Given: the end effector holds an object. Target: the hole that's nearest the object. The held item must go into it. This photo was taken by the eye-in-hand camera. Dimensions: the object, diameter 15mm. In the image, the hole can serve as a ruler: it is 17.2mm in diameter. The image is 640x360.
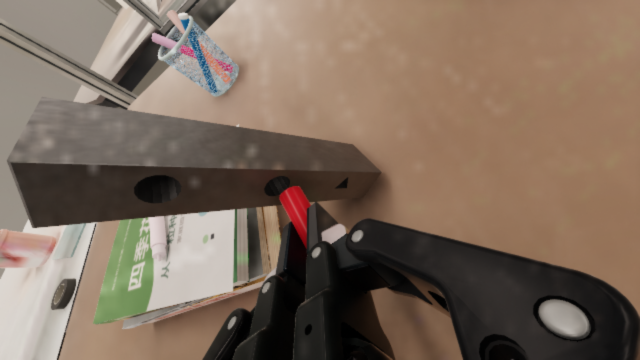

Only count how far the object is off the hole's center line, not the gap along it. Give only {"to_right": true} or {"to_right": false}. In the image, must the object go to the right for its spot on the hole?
{"to_right": false}
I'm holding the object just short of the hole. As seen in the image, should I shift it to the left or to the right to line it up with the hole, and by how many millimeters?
To the left, 5 mm
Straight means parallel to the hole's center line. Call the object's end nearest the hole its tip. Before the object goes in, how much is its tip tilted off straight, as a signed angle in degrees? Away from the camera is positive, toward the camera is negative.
-11°
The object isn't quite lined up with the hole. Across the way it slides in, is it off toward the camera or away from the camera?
away
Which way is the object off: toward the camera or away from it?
Away from the camera, 3 mm.
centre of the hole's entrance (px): [277, 186]
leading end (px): [289, 192]
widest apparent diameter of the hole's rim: 28 px
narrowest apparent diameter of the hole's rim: 17 px
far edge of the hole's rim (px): [281, 193]
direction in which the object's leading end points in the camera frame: [-0.50, -0.77, 0.40]
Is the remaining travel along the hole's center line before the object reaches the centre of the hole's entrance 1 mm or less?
no
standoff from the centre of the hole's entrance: 6 mm
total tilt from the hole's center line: 11°
